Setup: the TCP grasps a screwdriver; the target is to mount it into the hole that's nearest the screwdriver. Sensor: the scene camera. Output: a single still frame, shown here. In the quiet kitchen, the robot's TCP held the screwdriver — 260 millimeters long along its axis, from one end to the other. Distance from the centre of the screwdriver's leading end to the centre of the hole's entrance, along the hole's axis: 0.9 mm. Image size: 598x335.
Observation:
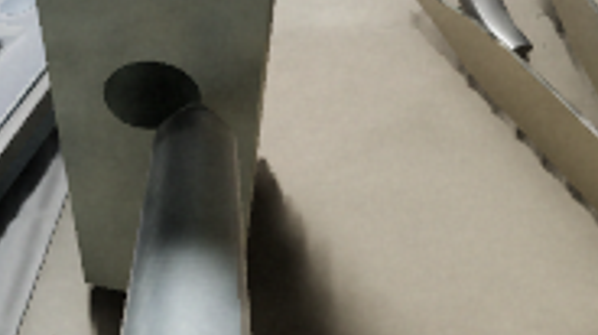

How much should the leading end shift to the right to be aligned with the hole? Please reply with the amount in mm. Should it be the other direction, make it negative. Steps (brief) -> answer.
Leading end at (195, 111), hole at (150, 97)
Gap along the axis ≈ 0.9 mm
Pushed straight in, it lands at (196, 105)
Its miss has a component of 46.6 px to the right
Scale that way ≈ 9.33 px/mm
Offset = 46.6 / 9.33 = 5.0 mm
Answer: -5.0

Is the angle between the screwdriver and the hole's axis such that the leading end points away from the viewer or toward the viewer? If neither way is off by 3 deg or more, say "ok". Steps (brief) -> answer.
If it were straight, the screwdriver would be seen about 43° from end-on
It's seen about 23° from end-on
Its tail end leans 43 - 23 = 20° toward the viewer, so its leading end points away from the viewer
Answer: Away

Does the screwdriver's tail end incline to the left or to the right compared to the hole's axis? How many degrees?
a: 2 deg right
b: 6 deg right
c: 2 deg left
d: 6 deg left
a
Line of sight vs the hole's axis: 43 deg
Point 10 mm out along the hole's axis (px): (133, 158)
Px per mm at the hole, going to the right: 9.1
